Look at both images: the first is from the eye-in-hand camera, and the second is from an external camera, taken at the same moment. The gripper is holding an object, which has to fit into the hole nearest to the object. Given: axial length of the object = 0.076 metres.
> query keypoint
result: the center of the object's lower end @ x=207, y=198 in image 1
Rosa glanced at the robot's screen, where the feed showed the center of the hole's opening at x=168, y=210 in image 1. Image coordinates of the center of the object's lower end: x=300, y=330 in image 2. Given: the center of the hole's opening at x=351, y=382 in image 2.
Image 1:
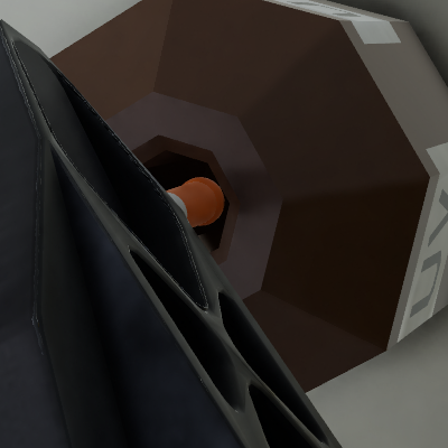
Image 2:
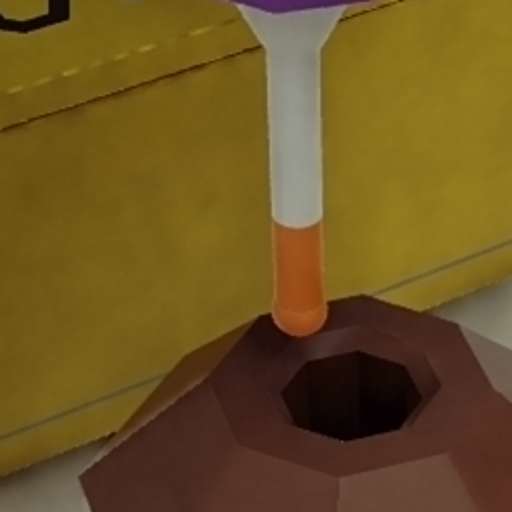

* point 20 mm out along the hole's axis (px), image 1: x=91, y=232
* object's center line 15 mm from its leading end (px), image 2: x=296, y=182
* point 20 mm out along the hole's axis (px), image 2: x=344, y=188
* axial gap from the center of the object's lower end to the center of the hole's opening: 0.3 cm
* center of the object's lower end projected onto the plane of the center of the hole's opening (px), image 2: x=301, y=356
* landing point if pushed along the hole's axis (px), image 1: x=217, y=195

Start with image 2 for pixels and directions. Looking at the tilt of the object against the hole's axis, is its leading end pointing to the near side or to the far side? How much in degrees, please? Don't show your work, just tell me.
1.2° to the near side

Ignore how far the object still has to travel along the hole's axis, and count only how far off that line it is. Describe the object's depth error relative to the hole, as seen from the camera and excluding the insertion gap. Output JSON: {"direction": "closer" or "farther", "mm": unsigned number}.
{"direction": "farther", "mm": 4}

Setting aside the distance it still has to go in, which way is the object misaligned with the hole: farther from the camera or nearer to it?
Farther

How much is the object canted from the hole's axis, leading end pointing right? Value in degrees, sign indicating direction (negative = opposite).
-1.2

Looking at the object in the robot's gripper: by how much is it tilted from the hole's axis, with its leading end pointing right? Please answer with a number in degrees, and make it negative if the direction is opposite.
-1.2
